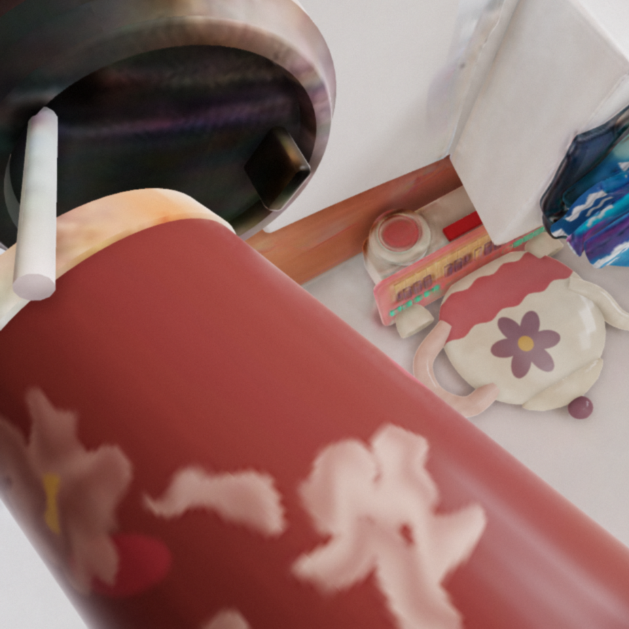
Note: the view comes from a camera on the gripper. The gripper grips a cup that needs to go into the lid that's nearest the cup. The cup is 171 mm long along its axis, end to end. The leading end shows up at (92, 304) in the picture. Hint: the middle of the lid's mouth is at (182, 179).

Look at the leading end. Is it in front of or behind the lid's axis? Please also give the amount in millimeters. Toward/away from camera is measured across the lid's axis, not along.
8 mm behind
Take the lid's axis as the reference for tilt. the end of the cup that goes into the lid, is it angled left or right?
left
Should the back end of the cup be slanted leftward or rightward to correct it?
It should be slanted leftward.
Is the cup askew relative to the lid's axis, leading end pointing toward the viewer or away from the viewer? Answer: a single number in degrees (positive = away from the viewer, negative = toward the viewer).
-1
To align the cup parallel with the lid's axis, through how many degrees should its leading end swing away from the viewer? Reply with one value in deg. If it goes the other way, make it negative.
1
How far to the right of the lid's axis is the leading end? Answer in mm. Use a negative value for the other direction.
-28
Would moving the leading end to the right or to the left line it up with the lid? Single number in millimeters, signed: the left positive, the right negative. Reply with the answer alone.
-28
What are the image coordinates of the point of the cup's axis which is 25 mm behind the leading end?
(168, 383)
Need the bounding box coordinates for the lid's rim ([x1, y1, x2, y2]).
[5, 46, 313, 269]
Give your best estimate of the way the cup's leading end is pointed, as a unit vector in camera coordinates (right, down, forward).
[-0.73, -0.65, 0.21]
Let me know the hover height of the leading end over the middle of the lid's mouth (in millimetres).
19
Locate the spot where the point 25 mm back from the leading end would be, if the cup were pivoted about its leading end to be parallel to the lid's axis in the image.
(130, 406)
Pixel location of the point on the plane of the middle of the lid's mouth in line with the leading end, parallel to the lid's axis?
(67, 238)
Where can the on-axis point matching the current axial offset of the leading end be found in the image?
(212, 240)
